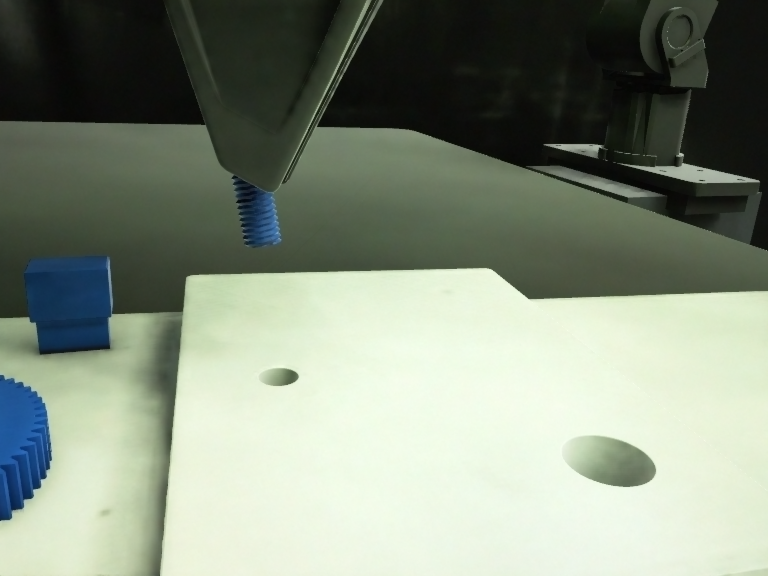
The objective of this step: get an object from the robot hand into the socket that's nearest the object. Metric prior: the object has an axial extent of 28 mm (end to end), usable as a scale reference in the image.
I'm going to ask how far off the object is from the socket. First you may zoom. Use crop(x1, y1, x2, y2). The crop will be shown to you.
crop(80, 50, 430, 400)
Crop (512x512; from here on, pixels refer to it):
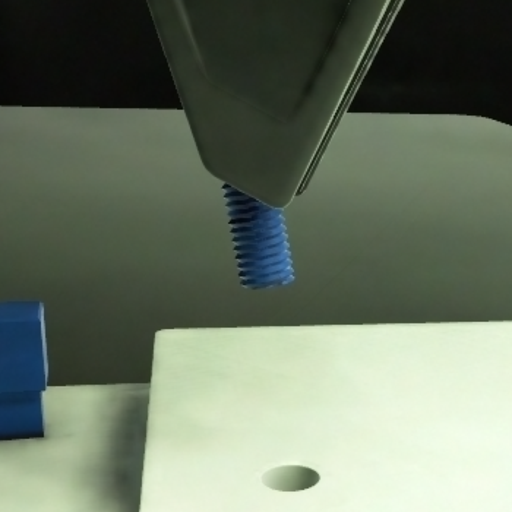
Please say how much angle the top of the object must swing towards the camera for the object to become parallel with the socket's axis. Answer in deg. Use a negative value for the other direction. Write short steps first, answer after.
Leading end at (267, 282)
10 mm back along its center line: (255, 215)
If it were straight, that would be at (267, 215)
The difference has a component of 1.0 px away from the camera
At about 1.46 px/mm, that's 1.0 / 1.46 = 0.7 mm
Its top leans asin(0.7 / 10) = 4° that way, so its leading end points towards the camera
Answer: 4
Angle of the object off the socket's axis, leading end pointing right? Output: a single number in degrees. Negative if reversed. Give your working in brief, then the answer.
Leading end at (267, 282)
10 mm back along its center line: (255, 215)
If it were straight, that would be at (267, 215)
The difference has a component of 12.0 px left
At about 7.05 px/mm, that's 12.0 / 7.05 = 1.7 mm
Its top leans asin(1.7 / 10) = 10° that way, so its leading end points right
Answer: 10
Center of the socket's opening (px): (290, 477)
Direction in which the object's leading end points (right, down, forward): [0.13, 0.95, 0.29]
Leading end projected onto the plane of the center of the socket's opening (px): (268, 473)
